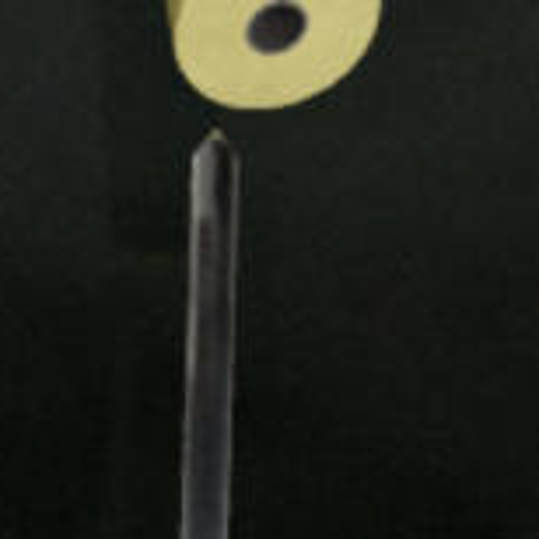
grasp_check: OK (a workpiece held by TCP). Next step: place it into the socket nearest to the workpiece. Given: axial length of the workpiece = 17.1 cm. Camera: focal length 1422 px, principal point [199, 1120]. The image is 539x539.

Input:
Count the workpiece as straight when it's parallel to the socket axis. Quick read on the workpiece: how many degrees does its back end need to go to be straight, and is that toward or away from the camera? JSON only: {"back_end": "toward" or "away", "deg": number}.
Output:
{"back_end": "away", "deg": 3}
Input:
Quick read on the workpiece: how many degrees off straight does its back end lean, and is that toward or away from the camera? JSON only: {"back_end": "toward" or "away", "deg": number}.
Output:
{"back_end": "toward", "deg": 3}
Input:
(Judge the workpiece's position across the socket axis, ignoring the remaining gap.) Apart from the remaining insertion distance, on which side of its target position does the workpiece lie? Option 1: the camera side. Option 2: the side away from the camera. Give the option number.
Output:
1
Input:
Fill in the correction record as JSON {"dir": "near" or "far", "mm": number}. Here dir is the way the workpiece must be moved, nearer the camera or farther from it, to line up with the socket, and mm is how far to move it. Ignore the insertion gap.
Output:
{"dir": "far", "mm": 4.2}
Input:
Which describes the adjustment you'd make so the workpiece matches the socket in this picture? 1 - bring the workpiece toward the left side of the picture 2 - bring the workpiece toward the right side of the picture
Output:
2
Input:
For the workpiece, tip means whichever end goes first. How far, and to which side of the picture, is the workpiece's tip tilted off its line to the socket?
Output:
9° to the right
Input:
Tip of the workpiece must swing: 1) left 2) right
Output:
1
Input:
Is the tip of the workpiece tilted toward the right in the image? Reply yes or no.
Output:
yes
